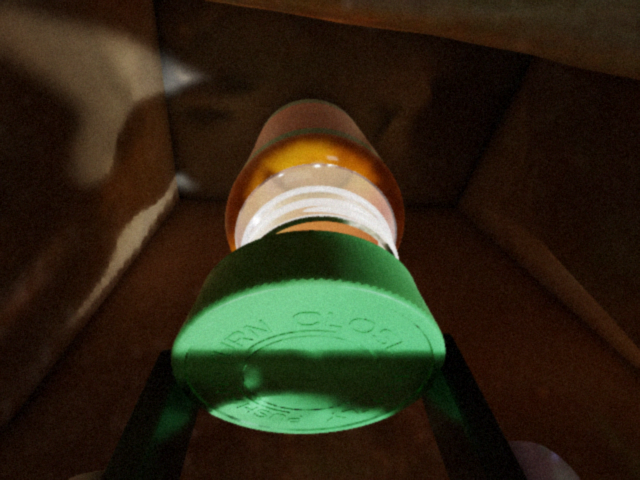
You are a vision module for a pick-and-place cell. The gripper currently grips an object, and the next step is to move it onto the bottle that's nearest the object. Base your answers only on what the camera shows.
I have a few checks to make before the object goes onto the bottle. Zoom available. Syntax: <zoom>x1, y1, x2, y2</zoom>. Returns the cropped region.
<zoom>120, 110, 490, 480</zoom>
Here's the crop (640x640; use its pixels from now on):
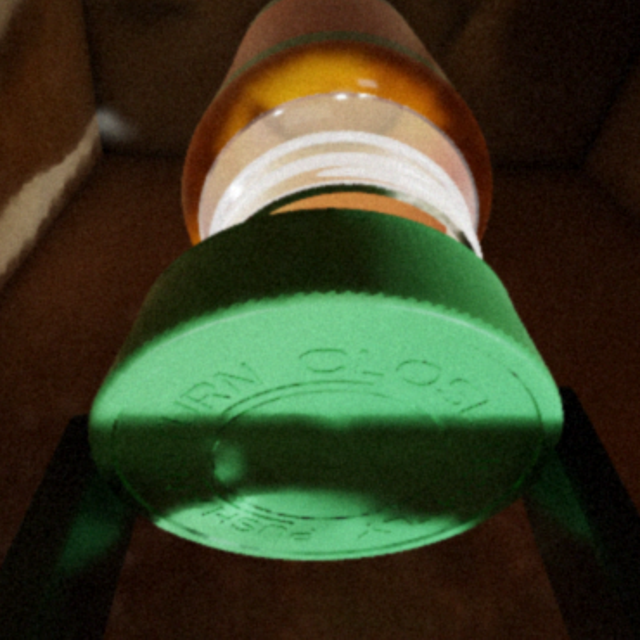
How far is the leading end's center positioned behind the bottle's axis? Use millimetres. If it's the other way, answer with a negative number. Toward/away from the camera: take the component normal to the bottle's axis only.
-3
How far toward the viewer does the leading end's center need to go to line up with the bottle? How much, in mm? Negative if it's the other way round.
-3
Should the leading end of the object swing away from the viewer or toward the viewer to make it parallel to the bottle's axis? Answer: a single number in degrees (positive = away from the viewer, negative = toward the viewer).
0
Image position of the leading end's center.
(329, 363)
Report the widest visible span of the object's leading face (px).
380 px
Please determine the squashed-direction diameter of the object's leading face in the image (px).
253 px
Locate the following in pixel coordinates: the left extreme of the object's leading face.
(143, 373)
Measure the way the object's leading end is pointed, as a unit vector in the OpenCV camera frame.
[-0.04, -0.57, 0.82]
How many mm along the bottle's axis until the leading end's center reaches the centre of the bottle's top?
18 mm
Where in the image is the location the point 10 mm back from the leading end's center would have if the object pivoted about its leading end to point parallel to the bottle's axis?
(330, 411)
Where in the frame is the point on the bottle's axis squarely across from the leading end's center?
(352, 372)
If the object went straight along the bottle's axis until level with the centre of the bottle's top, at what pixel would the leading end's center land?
(327, 297)
